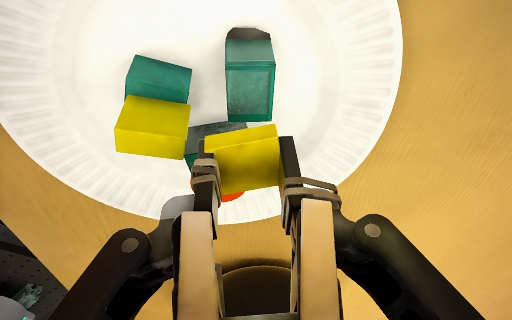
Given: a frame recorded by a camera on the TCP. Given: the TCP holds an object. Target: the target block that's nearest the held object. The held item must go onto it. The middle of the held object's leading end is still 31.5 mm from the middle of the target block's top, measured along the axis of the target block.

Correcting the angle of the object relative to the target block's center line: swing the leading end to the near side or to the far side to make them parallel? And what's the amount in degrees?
Far side, 0.5°
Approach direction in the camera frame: [-0.06, -0.72, 0.69]
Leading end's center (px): (246, 153)
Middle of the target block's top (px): (250, 96)
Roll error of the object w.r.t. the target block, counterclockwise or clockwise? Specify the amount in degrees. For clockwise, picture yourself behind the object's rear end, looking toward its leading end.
Counterclockwise, 11.8°
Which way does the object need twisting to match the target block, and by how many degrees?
Clockwise, 11.8°
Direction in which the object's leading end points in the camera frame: [-0.08, -0.72, 0.69]
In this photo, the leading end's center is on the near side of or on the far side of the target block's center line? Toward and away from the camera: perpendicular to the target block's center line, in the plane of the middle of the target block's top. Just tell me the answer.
Far side
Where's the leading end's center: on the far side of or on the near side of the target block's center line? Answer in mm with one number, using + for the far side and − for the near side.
+10
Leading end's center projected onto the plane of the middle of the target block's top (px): (244, 112)
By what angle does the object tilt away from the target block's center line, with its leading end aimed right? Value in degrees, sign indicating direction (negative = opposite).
-0.7
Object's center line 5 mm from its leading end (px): (247, 161)
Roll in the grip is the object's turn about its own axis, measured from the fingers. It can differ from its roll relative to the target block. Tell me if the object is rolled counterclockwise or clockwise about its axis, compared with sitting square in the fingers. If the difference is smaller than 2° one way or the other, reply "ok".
Counterclockwise
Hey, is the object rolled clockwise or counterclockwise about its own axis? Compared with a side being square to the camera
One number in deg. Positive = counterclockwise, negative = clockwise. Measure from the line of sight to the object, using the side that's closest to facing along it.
+8.4
